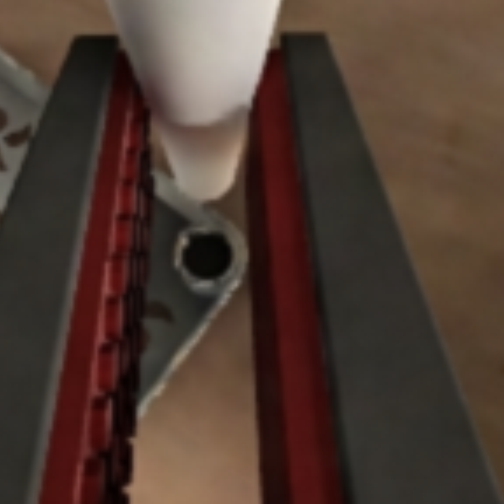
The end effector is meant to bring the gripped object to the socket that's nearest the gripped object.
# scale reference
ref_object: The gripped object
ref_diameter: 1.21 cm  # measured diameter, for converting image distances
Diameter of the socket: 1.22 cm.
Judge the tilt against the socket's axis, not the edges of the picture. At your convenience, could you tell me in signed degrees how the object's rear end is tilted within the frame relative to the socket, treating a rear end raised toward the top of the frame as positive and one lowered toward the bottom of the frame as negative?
-7°
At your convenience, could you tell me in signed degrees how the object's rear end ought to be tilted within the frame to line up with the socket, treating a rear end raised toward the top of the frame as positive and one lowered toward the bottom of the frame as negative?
+7°
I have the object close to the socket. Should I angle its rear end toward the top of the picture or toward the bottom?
Top
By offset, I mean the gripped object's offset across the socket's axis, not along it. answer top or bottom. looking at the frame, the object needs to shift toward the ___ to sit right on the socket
bottom
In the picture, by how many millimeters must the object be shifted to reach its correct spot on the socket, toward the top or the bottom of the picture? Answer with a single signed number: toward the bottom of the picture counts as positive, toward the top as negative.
+12 mm
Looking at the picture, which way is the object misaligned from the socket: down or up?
Up
